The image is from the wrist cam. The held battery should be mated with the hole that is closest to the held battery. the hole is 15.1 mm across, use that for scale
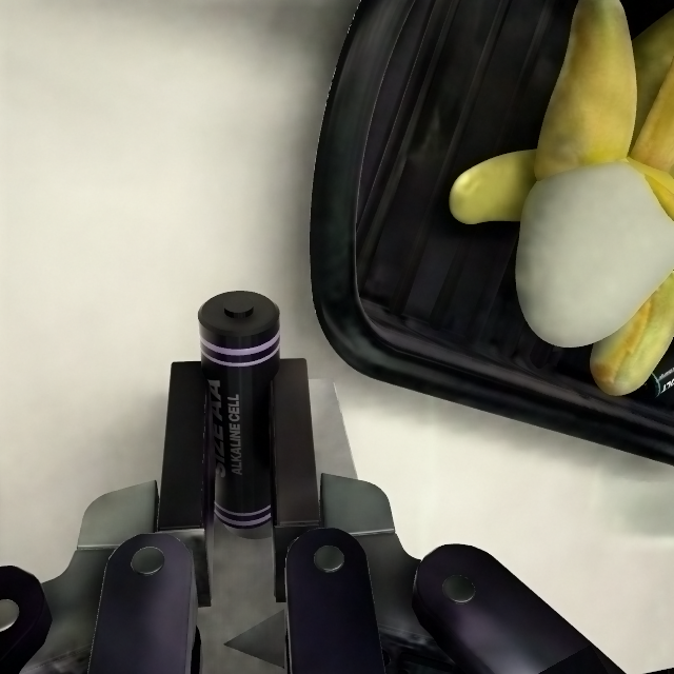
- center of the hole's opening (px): (257, 513)
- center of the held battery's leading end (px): (246, 504)
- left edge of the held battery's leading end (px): (212, 506)
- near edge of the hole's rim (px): (258, 539)
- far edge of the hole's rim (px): (256, 489)
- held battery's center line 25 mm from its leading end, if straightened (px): (243, 407)
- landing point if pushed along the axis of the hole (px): (246, 513)
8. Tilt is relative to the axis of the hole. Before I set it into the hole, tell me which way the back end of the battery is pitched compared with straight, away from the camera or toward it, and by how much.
Toward the camera by 6°
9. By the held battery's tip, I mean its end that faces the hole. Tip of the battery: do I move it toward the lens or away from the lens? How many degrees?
Toward the lens, 6°
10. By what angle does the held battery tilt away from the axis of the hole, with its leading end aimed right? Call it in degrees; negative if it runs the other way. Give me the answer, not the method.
0
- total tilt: 6°
